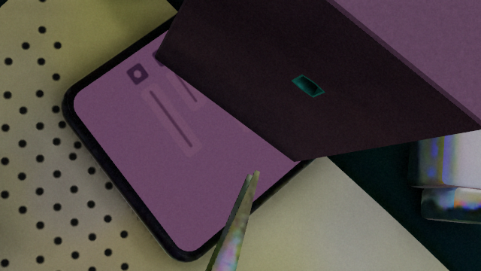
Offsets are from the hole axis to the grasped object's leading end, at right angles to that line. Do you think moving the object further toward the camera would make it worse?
No
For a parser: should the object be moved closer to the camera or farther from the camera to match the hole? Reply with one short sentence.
It should be moved closer to the camera.
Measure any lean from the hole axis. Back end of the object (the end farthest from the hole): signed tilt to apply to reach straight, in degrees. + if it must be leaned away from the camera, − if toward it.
6.5°
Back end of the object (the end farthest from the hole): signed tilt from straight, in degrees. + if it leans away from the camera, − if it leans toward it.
-6.5°
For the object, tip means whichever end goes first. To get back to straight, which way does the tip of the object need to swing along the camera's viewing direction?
Toward the camera
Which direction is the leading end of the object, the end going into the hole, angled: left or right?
left
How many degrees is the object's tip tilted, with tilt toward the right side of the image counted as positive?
-13.8°
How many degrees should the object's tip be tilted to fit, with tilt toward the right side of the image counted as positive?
13.8°
